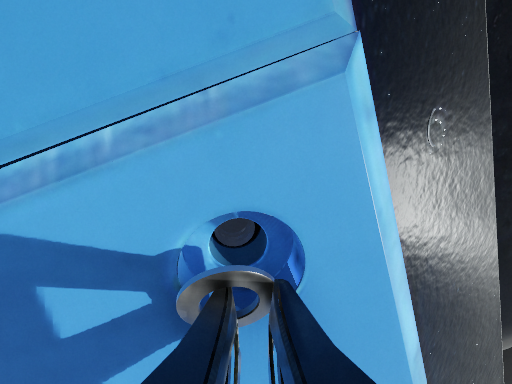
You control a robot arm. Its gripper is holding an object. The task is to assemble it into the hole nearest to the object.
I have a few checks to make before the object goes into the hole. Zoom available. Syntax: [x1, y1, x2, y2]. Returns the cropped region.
[60, 114, 330, 384]
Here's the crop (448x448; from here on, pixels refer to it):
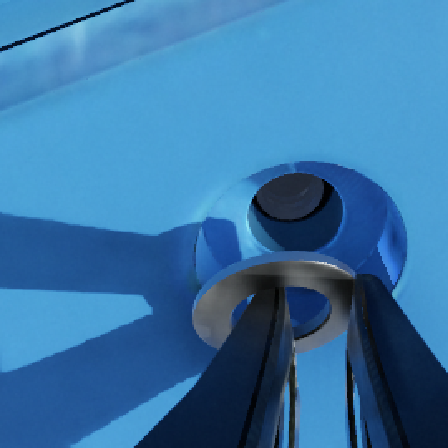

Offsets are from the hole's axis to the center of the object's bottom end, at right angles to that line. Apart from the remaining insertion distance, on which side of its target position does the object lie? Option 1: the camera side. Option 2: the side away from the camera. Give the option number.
2

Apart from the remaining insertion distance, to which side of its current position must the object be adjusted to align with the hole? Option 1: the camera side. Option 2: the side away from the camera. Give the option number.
1

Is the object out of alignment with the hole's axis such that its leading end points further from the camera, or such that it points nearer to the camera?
nearer

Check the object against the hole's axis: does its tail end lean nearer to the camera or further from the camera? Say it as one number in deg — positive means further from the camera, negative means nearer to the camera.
18
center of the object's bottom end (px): (279, 302)
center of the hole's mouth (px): (303, 258)
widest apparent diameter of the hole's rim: 211 px
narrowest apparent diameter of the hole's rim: 175 px
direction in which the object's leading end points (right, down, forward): [-0.16, -0.63, 0.76]
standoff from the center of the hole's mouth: 7.2 mm
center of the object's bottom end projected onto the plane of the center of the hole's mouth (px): (277, 278)
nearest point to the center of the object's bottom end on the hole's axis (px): (307, 281)
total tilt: 18°
